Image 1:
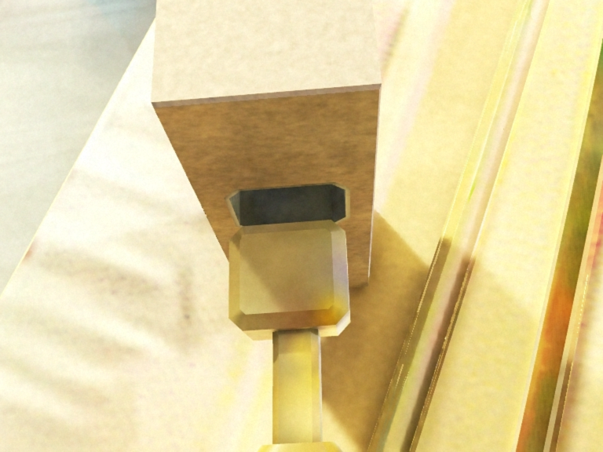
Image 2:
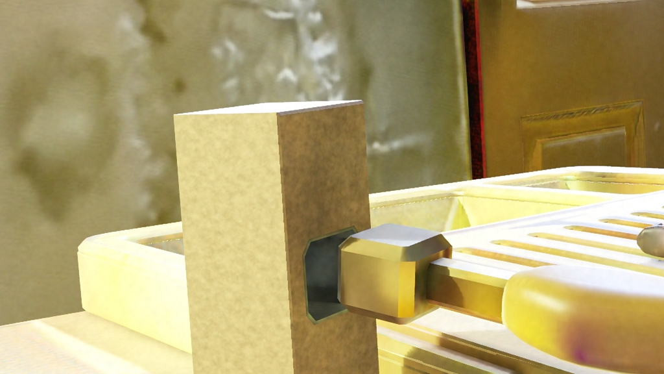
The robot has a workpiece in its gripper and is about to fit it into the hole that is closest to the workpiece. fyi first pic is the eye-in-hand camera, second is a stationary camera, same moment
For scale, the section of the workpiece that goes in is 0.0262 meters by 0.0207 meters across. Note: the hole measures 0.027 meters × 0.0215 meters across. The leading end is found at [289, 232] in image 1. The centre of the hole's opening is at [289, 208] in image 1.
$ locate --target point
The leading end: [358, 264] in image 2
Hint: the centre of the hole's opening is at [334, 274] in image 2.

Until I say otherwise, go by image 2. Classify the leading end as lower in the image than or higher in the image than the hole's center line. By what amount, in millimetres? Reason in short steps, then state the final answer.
Leading end at [358, 264], hole at [334, 274]
Gap along the axis ≈ 7.8 mm
Pushed straight in, it lands at [333, 263]
Its miss has a component of 11.1 px up in the image
Scale that way ≈ 3.68 px/mm
Offset = 11.1 / 3.68 = 3.0 mm
Answer: Higher, 3.0 mm

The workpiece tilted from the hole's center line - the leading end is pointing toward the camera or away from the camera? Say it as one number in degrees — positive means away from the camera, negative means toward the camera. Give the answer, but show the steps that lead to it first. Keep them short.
If it were straight, the workpiece would be seen about 58° from end-on
It's seen about 59° from end-on
Its rear end leans 59 - 58 = 1° away from the camera, so its leading end points toward the camera
Answer: -1

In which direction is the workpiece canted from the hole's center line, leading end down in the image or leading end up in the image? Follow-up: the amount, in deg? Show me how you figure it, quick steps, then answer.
Leading end at [358, 264]
50 mm back along its center line: [529, 296]
If it were straight, that would be at [530, 275]
The difference has a component of 21.6 px down in the image
At about 4.09 px/mm, that's 21.6 / 4.09 = 5.3 mm
Its rear end leans asin(5.3 / 50) = 6° that way, so its leading end points up in the image
Answer: Up, 6°

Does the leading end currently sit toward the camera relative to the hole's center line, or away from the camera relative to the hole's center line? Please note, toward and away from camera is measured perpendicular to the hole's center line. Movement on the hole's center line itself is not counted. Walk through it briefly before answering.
Image 2: leading end at [358, 264], hole at [334, 274]
Image 1: leading end at [289, 232], hole at [289, 208]
Let g be the gap along the axis, d the offset away from image 2's camera, and s the offset downward in image 2
s ≈ -3.0 mm
In image 2 it looks 6.1 mm out along the axis: 0.84 g + 0.55 d = 6.1
In image 1 it looks -0.2 mm across the axis (right is positive): 0.99 d - 0.16 s = -0.2
Solving: g = 7.7 mm, d = -0.7 mm
Answer: Toward

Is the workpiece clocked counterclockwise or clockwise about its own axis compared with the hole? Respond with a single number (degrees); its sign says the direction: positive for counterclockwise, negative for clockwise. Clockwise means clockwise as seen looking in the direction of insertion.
1

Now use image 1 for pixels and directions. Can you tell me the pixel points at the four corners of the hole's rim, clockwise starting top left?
[226, 191], [345, 183], [346, 222], [241, 230]

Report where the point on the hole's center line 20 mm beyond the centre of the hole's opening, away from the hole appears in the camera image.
[293, 286]

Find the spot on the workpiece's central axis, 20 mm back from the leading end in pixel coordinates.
[293, 317]

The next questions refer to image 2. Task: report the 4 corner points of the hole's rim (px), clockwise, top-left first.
[303, 244], [358, 227], [362, 302], [309, 324]

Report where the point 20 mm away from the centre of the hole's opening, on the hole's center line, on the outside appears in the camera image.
[397, 278]

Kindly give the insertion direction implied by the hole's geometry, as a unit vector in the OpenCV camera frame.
[-0.83, -0.02, 0.55]

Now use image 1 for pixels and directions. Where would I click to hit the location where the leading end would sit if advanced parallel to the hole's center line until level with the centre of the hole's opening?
[288, 202]

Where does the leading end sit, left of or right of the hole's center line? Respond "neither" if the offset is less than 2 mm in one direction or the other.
neither
